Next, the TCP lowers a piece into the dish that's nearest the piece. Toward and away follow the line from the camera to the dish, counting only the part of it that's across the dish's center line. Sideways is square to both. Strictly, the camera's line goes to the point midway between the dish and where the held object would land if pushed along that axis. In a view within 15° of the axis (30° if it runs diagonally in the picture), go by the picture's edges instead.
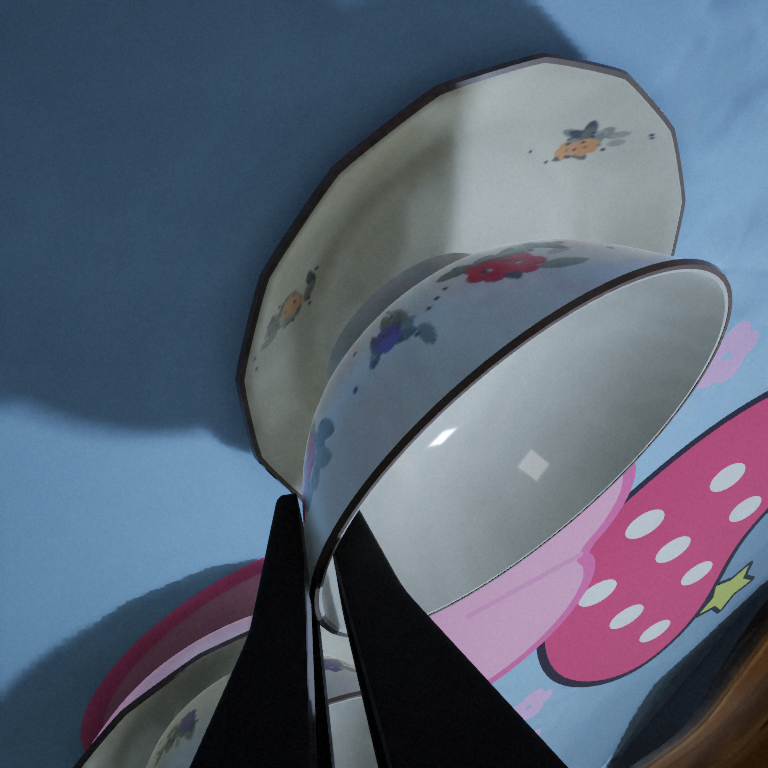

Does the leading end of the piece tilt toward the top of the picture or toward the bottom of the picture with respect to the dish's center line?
up
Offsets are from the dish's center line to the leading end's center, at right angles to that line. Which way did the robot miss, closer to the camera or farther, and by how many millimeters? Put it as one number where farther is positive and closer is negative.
-22.4 mm
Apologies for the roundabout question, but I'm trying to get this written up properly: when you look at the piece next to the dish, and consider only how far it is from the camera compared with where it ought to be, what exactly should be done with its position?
Move it farther from the camera
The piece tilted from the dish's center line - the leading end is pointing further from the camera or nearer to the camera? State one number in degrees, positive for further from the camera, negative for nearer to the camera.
-11
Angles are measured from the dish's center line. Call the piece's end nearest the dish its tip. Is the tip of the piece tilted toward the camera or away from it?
toward
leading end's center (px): (412, 334)
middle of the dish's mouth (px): (484, 322)
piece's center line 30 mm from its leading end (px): (508, 442)
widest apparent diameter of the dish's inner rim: 518 px
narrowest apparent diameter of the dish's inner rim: 327 px
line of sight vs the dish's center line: 51°
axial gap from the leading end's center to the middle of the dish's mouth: 7.2 mm
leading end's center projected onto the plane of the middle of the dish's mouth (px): (394, 315)
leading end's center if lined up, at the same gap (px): (503, 340)
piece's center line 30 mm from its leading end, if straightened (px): (501, 428)
